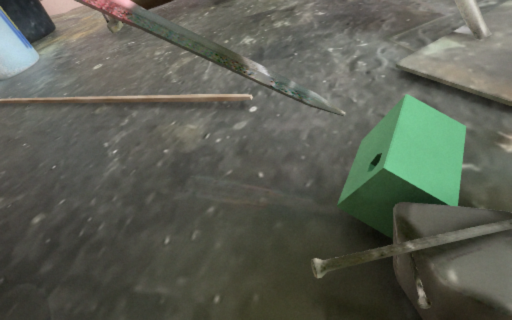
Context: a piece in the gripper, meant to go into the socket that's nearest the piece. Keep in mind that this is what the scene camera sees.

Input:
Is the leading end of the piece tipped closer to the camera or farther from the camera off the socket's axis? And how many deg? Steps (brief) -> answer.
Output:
If it were straight, the piece would be seen about 83° from end-on
It's seen about 79° from end-on
Its back end leans 83 - 79 = 4° closer to the camera, so its leading end points farther from the camera
Final answer: farther, 4°
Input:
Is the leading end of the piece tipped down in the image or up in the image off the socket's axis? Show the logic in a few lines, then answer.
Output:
Leading end at x=344, y=114
50 mm back along its center line: x=211, y=52
If it were straight, that would be at x=218, y=43
The difference has a component of 11.1 px down in the image
At about 3.01 px/mm, that's 11.1 / 3.01 = 3.7 mm
Its back end leans asin(3.7 / 50) = 4° that way, so its leading end points up in the image
Final answer: up
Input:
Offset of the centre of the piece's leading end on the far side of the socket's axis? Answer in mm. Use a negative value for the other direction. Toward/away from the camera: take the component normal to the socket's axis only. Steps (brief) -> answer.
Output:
Leading end at x=344, y=114, socket at x=374, y=162
Gap along the axis ≈ 16.2 mm
Pushed straight in, it lands at x=387, y=138
Its miss has a component of 2.8 px farther from the camera
Scale that way ≈ 0.83 px/mm
Offset = 2.8 / 0.83 = 3.4 mm
Final answer: 3.4
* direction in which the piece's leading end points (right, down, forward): [0.91, 0.43, -0.01]
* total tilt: 6°
